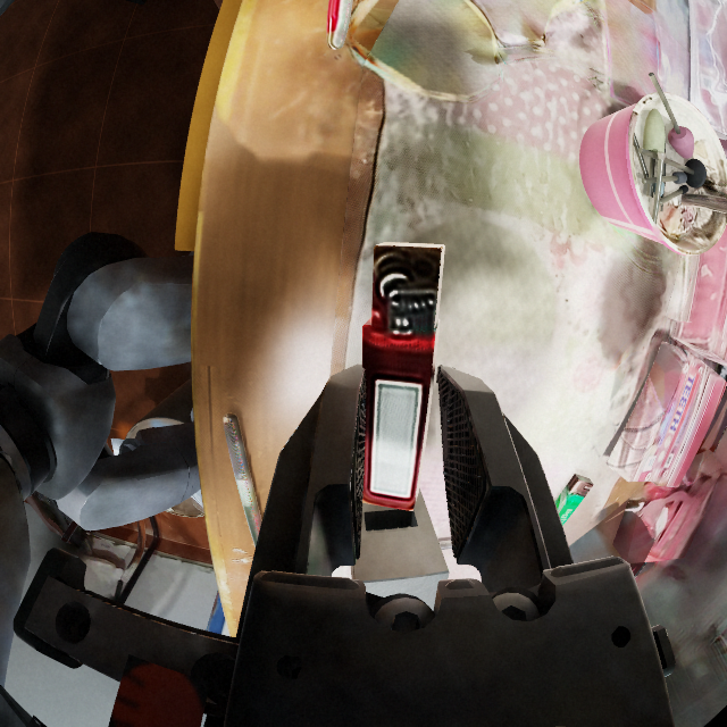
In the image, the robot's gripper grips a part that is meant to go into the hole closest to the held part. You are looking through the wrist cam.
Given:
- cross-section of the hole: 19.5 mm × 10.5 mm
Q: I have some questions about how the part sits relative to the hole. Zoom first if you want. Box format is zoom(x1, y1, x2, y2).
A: zoom(230, 280, 520, 570)
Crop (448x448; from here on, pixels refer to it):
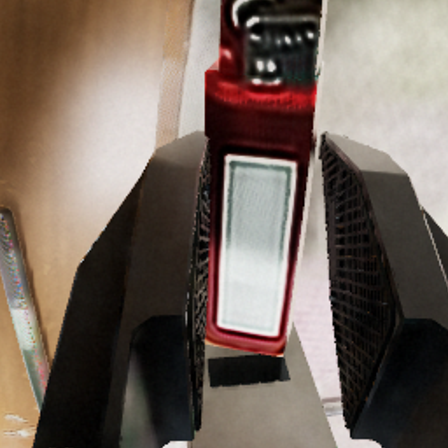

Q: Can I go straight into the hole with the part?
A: Not yet. Swing the part's rear end 5.8 degrees away from the camera, pivoting on its leading end. Twist it 22.6 degrees counterclockwise, as seen from its rear end. Move the part 0.5 mm right and 0.5 mm away from the camera. Then push it straight in.

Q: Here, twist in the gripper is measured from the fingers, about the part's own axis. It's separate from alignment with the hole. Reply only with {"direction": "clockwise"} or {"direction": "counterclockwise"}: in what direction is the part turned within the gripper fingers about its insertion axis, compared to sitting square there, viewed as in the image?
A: {"direction": "clockwise"}

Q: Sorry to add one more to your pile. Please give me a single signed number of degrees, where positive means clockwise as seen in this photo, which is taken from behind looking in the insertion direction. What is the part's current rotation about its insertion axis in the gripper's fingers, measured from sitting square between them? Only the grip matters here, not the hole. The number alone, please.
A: 14.6

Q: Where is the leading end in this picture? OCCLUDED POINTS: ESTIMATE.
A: (247, 339)

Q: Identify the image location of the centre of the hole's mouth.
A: (248, 369)

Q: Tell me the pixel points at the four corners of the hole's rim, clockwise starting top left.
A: (206, 358), (282, 351), (291, 380), (210, 388)

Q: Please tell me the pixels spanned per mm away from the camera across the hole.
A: 2.8

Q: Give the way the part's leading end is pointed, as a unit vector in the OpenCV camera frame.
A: [0.00, 0.90, 0.44]

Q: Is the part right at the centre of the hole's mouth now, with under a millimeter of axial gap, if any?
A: No

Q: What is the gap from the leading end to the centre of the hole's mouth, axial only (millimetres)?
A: 10.8 mm

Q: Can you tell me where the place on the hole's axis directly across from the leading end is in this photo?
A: (249, 337)

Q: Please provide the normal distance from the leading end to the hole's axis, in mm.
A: 0.8 mm
